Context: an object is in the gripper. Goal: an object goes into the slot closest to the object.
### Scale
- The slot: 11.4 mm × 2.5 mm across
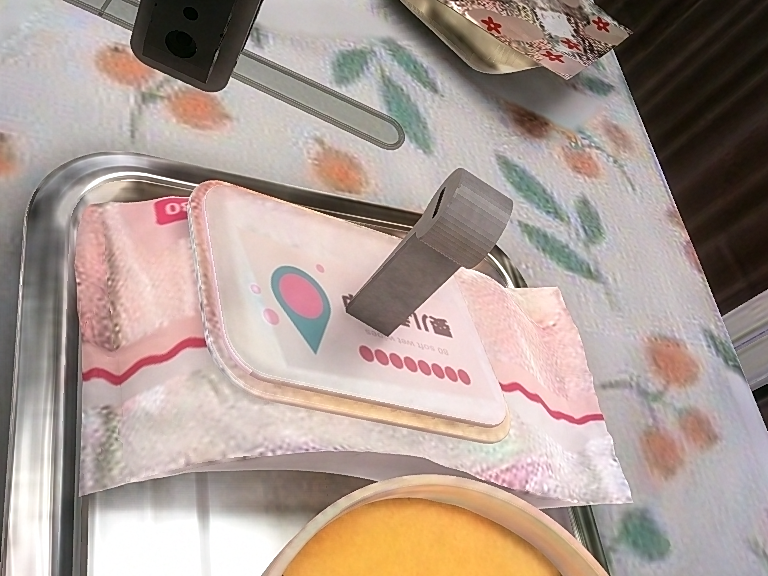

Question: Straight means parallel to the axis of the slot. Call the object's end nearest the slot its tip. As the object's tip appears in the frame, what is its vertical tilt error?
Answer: Tip tilted up

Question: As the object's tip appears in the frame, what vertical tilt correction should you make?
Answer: Tip tilted down

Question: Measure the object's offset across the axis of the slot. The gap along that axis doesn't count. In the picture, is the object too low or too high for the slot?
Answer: It's too high in the picture.

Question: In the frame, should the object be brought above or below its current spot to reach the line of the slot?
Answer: Below

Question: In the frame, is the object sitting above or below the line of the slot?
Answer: Above

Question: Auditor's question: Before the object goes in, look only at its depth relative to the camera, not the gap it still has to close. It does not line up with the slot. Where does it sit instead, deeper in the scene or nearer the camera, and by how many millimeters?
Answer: Nearer the camera, 2.7 mm
